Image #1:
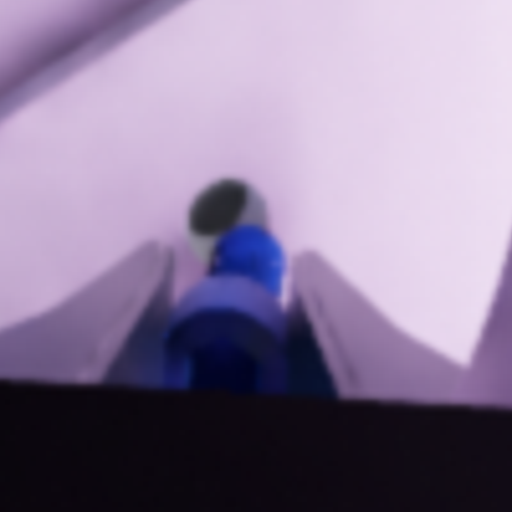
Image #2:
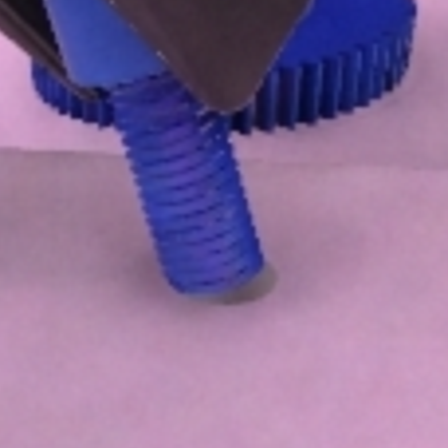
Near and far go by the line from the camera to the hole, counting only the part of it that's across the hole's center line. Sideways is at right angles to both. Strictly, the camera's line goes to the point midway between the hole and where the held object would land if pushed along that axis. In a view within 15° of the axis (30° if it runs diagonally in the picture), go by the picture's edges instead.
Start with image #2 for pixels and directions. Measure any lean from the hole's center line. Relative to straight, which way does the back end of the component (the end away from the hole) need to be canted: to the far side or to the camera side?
Camera side
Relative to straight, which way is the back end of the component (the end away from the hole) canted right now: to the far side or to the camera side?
Far side
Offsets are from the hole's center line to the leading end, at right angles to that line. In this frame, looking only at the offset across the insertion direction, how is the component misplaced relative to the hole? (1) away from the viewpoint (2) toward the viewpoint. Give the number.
2
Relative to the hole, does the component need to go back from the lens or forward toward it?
Back from the lens, 3.8 mm.
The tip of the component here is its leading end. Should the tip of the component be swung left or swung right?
It should be swung left.
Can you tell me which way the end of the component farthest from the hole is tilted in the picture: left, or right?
Left
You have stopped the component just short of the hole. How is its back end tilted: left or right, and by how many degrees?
Left, 15°
